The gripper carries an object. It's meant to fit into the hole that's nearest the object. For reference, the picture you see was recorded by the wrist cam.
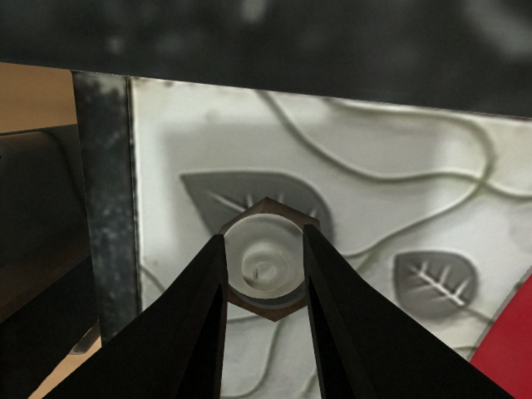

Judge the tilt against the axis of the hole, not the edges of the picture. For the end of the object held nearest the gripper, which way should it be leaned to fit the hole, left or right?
left

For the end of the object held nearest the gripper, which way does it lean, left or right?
right

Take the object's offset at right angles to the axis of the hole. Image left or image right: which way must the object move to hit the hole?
Image right

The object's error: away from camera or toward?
Toward the camera.
